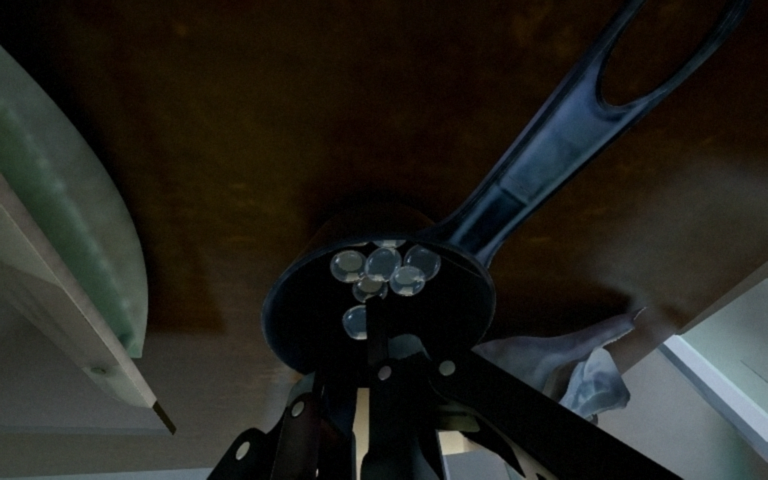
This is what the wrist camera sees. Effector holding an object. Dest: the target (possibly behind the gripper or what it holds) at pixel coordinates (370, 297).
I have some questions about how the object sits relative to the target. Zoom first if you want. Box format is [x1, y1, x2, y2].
[310, 260, 410, 360]
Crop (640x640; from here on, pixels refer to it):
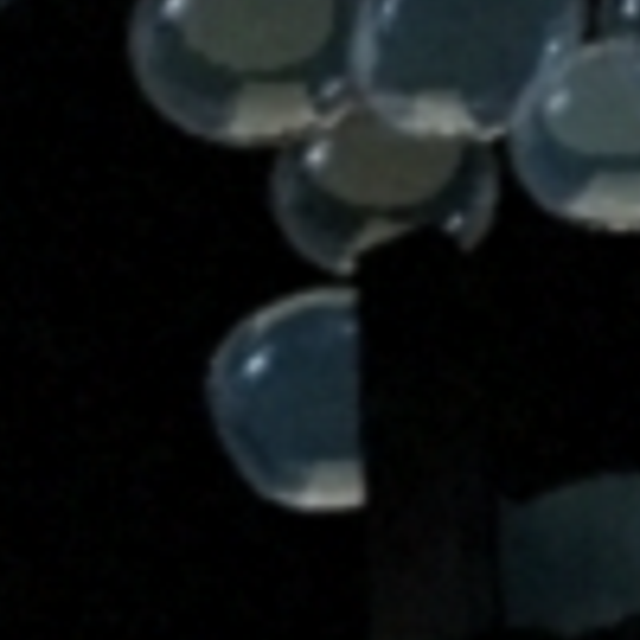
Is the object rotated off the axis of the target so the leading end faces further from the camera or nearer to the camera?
Further
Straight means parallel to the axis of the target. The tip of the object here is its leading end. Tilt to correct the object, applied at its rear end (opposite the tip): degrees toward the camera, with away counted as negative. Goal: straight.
-10.0°
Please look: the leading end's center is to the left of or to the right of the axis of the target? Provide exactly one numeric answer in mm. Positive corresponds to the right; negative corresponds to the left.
-4.3
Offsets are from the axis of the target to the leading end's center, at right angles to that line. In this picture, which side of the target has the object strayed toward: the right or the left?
It has strayed toward the left.
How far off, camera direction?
2.3 mm too far from the camera.
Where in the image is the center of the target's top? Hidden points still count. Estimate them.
(387, 238)
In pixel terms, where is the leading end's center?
(335, 367)
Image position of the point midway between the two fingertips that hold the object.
(334, 385)
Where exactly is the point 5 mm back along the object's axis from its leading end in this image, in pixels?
(335, 414)
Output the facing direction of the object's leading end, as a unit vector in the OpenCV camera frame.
[-0.08, -0.43, 0.90]
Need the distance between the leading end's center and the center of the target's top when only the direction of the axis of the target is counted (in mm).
10.6
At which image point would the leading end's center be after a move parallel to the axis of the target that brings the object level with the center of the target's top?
(335, 259)
